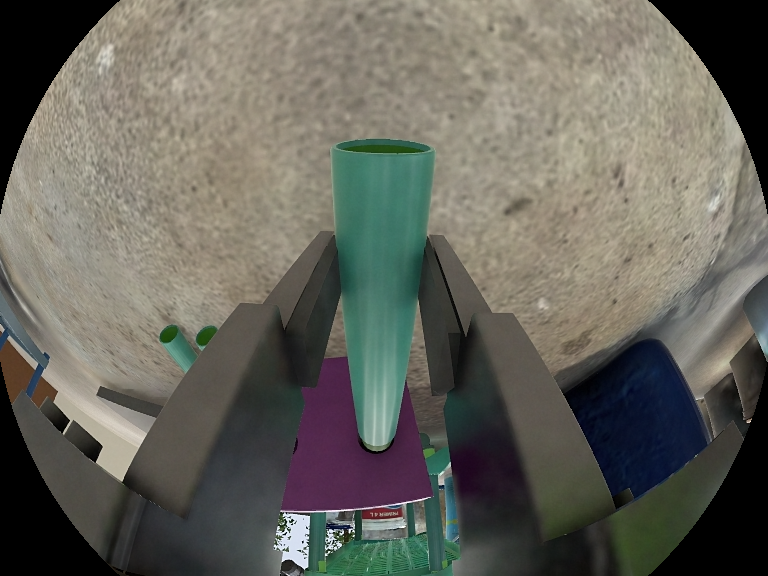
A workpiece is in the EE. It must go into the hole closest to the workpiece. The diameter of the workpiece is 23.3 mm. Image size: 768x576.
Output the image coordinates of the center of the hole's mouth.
(375, 436)

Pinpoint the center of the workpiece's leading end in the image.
(376, 437)

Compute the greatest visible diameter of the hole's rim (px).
37 px

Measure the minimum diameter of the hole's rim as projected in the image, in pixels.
34 px

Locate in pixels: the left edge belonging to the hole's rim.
(357, 436)

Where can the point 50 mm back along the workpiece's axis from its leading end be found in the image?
(377, 407)

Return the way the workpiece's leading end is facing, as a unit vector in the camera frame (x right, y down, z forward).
[-0.03, 0.78, 0.63]

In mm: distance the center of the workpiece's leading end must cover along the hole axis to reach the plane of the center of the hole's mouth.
Unclear from this far: probably 0 to 12 mm. A closer look would help.

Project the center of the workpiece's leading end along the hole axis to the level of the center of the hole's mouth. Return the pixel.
(376, 438)

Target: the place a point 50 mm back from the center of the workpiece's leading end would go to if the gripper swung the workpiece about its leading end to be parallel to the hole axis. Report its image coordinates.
(377, 411)

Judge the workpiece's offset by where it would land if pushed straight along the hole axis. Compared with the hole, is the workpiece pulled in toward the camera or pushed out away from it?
Pulled in

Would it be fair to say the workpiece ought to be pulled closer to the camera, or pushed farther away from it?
pushed

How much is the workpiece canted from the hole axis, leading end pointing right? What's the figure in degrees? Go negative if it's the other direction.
0

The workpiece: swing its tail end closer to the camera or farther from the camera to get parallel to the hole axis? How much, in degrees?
closer, 3°

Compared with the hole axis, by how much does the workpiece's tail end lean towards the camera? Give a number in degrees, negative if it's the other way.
-3

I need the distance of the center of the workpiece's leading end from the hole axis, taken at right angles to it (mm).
2 mm
